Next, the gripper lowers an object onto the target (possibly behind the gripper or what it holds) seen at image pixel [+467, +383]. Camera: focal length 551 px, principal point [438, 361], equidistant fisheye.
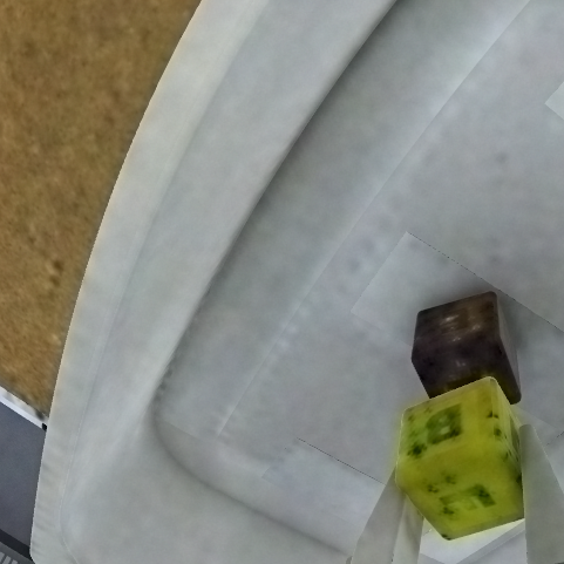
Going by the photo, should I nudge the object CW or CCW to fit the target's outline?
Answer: Nudge it 8° CW.
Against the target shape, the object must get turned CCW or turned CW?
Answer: CW
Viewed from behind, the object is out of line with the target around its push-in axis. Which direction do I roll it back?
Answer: Clockwise
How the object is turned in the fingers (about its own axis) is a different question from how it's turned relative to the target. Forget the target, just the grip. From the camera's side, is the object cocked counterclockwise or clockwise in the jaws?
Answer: counterclockwise
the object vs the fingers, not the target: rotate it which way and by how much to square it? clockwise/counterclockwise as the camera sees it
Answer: clockwise, 11°
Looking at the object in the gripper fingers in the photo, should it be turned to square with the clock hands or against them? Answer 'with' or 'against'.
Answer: with
